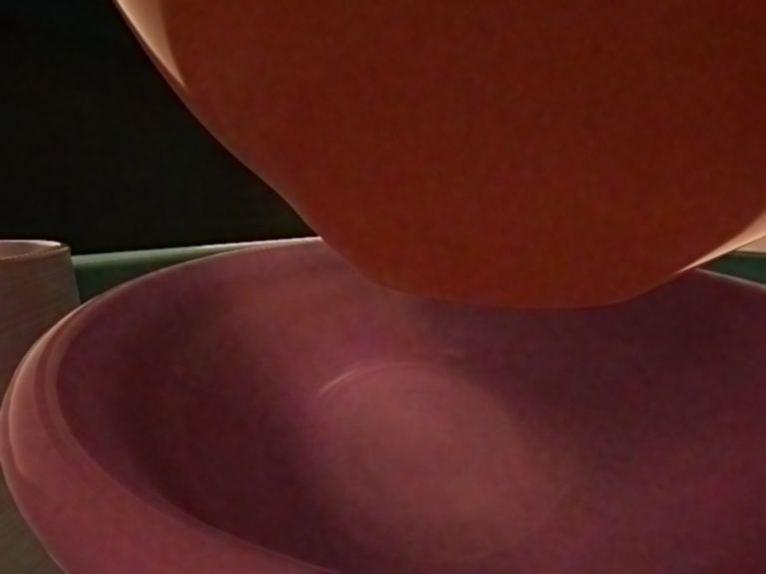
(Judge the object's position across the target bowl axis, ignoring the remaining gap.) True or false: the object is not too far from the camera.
True
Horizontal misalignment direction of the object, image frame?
right
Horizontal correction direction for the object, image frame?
left
